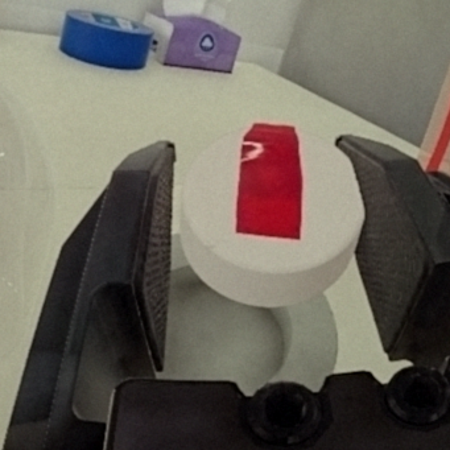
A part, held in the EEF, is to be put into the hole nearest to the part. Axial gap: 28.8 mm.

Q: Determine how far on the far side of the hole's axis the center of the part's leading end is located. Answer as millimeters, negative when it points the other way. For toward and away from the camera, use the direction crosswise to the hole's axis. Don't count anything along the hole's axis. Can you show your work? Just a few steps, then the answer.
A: Leading end at (269, 226), hole at (212, 326)
Gap along the axis ≈ 28.8 mm
Pushed straight in, it lands at (252, 292)
Its miss has a component of 41.4 px farther from the camera
Scale that way ≈ 3.18 px/mm
Offset = 41.4 / 3.18 = 13.0 mm
Answer: 13.0
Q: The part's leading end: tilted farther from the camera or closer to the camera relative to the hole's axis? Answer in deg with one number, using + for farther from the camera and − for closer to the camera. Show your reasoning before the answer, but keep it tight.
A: Leading end at (269, 226)
10 mm back along its center line: (273, 200)
If it were straight, that would be at (277, 195)
The difference has a component of 4.8 px closer to the camera
At about 3.35 px/mm, that's 4.8 / 3.35 = 1.4 mm
Its tail end leans asin(1.4 / 10) = 8° that way, so its leading end points farther from the camera
Answer: 8
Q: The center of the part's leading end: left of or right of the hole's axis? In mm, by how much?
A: 8.1 mm right
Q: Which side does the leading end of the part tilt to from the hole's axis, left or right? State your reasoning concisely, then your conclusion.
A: Leading end at (269, 226)
10 mm back along its center line: (273, 200)
If it were straight, that would be at (277, 195)
The difference has a component of 3.0 px left
At about 4.74 px/mm, that's 3.0 / 4.74 = 0.6 mm
Its tail end leans asin(0.6 / 10) = 3° that way, so its leading end points right
Answer: right
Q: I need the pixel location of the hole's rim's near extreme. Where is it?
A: (193, 397)
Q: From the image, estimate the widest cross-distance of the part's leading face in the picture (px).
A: 176
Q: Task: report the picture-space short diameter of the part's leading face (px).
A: 146
